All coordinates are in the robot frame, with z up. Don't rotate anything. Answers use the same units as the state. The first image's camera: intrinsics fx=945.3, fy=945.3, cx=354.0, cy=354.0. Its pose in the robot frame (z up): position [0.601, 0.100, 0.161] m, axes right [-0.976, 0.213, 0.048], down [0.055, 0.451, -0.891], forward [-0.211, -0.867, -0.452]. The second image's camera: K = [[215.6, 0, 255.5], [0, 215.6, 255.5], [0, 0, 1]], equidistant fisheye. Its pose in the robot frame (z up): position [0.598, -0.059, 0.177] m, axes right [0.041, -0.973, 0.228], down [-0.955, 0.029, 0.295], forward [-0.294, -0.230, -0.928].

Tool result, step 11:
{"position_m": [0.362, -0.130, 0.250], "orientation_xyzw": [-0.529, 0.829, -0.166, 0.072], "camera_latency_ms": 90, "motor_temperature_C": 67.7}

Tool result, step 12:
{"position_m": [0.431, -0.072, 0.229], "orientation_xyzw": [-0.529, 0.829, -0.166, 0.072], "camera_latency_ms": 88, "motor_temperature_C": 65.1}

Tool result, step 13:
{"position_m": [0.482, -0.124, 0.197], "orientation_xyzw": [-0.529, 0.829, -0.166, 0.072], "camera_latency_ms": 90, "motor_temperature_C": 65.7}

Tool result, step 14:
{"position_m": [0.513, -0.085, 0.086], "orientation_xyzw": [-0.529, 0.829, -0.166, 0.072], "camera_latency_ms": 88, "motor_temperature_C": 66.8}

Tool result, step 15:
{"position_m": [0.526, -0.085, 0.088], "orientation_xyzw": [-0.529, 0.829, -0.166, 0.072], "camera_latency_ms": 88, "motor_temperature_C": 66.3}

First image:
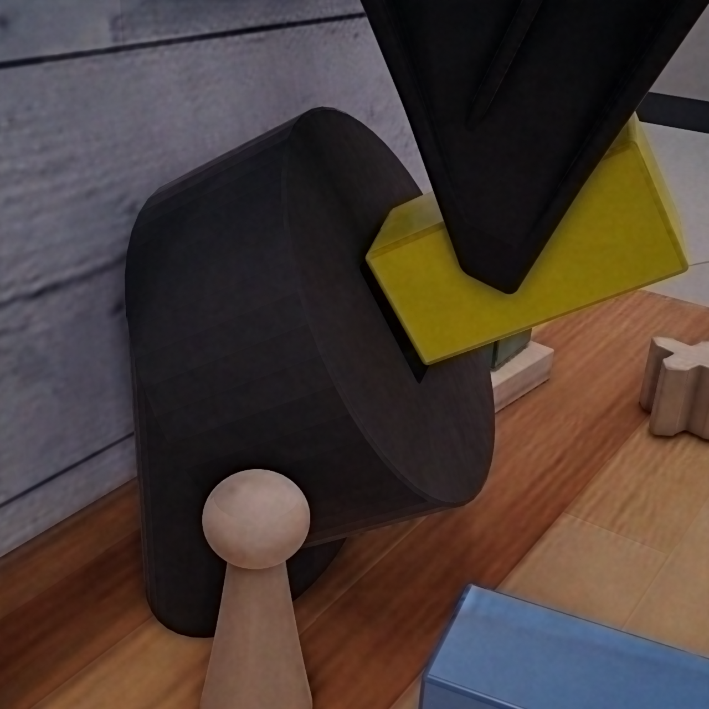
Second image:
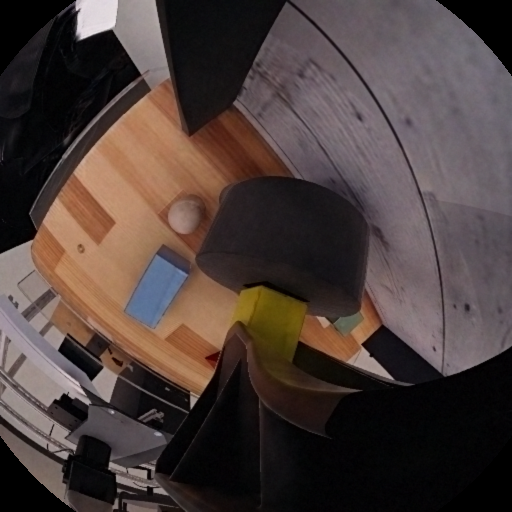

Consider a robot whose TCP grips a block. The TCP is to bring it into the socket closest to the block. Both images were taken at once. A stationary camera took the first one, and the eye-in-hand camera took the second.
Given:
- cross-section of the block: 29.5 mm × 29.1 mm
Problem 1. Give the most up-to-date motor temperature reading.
66.3 C
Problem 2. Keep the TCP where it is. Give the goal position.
[0.526, -0.085, 0.088]
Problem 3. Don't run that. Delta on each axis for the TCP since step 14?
[0.013, 0.000, 0.002]
